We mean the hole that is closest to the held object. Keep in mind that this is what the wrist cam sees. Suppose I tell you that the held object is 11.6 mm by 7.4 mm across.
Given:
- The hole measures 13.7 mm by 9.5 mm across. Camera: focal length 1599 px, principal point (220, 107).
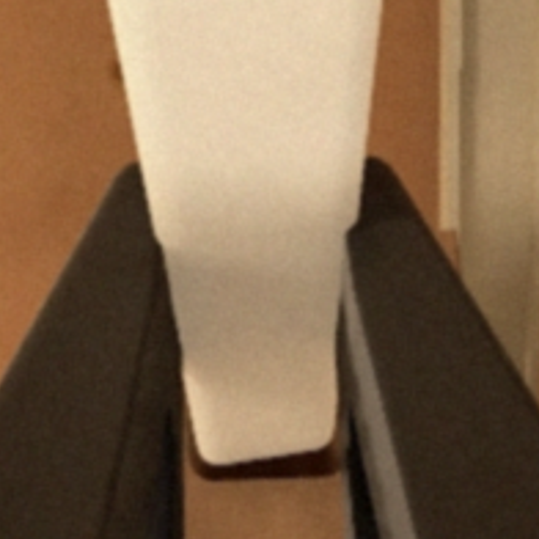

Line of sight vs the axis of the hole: 22 degrees
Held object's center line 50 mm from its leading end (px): (251, 195)
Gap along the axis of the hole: 0.8 mm
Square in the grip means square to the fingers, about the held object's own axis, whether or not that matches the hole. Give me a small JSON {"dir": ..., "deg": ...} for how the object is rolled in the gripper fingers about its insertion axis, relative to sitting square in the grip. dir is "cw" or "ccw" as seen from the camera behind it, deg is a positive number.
{"dir": "ccw", "deg": 8}
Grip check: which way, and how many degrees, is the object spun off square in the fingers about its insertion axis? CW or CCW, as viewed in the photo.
CCW 8°
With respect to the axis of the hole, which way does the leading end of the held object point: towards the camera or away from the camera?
Away
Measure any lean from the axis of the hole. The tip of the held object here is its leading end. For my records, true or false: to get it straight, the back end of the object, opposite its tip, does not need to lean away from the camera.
False
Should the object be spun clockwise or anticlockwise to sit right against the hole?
clockwise
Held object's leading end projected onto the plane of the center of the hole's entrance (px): (262, 422)
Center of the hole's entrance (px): (267, 425)
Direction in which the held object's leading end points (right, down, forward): [0.04, 0.43, 0.90]
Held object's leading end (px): (262, 419)
